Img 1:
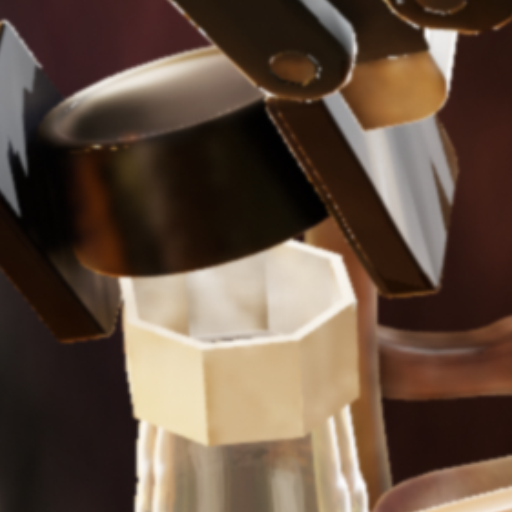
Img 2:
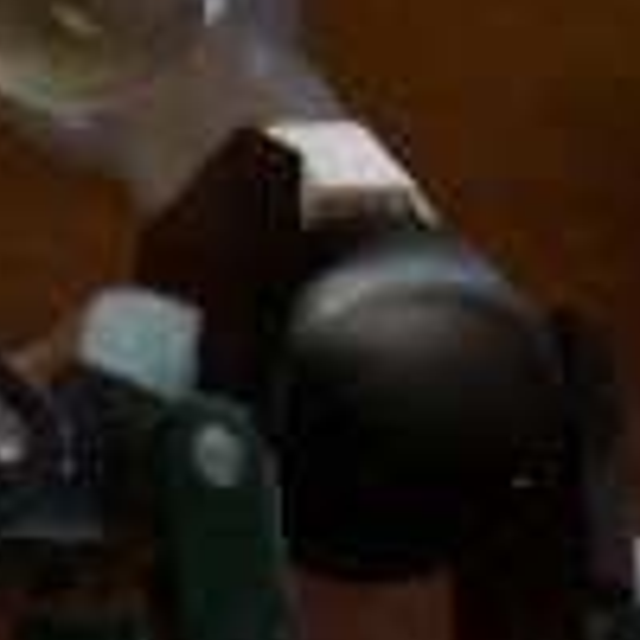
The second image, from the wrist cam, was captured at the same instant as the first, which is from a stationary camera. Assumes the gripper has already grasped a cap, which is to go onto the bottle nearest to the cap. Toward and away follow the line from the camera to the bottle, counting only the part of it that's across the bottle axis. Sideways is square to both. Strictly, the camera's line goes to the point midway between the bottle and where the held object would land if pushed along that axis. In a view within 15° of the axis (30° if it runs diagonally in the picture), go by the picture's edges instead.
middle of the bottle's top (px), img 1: [235, 288]
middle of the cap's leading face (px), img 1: [214, 221]
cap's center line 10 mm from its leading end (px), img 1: [191, 145]
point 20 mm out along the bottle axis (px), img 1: [226, 142]
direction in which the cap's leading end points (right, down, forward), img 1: [0.30, 0.91, 0.29]
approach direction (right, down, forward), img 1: [0.10, 0.89, 0.45]
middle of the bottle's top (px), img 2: [340, 288]
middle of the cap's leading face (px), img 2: [359, 358]
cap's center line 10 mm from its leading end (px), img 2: [385, 402]
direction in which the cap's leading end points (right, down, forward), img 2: [-0.27, -0.41, 0.87]
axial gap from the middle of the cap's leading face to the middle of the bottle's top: 10.6 mm
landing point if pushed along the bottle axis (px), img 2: [319, 304]
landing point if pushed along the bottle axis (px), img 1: [218, 297]
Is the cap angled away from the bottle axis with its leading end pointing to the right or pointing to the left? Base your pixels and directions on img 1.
right
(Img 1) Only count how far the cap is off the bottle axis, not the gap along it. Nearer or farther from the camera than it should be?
nearer
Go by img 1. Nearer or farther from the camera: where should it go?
farther
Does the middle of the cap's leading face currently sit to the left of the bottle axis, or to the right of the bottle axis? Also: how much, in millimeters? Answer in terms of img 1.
2.1 mm left
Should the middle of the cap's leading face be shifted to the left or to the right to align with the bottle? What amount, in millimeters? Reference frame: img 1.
2.1 mm right
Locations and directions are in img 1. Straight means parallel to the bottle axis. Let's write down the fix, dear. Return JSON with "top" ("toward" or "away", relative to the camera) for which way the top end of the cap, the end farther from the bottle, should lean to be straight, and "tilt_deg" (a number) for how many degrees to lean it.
{"top": "toward", "tilt_deg": 9}
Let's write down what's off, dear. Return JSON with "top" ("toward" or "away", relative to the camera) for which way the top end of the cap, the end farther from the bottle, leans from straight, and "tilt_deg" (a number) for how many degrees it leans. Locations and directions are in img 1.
{"top": "away", "tilt_deg": 9}
